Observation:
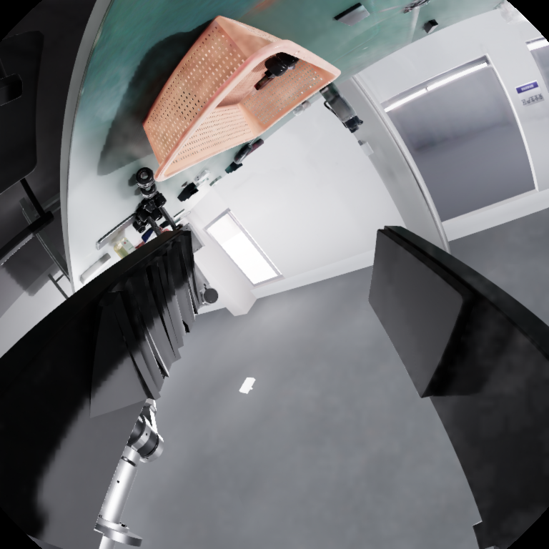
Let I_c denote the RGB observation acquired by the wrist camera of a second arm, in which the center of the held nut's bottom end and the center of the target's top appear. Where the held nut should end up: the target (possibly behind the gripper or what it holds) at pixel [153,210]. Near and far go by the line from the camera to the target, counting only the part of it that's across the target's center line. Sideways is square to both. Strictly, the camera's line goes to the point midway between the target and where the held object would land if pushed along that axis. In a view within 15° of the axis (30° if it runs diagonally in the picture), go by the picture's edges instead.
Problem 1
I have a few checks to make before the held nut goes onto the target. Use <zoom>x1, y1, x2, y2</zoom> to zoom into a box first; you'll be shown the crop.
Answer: <zoom>100, 160, 200, 260</zoom>
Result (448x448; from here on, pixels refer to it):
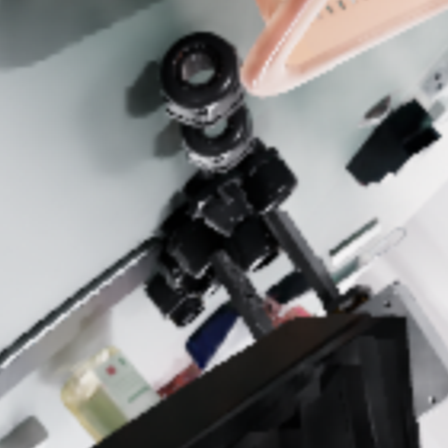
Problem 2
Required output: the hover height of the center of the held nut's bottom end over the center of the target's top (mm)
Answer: 5.2
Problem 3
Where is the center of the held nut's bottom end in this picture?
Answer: (247, 230)
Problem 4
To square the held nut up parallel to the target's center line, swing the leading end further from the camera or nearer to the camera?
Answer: nearer
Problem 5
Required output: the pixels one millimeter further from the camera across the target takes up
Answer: 0.3
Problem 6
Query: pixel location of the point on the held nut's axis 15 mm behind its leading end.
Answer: (258, 247)
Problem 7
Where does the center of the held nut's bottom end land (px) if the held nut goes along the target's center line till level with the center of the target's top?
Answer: (242, 224)
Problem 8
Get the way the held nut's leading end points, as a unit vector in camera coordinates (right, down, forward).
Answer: [-0.55, -0.81, -0.20]
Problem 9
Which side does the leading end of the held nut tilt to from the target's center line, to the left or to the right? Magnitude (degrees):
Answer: 6° right
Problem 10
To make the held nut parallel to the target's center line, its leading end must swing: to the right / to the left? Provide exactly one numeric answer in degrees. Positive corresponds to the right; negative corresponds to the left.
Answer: -6
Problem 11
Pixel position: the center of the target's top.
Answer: (239, 224)
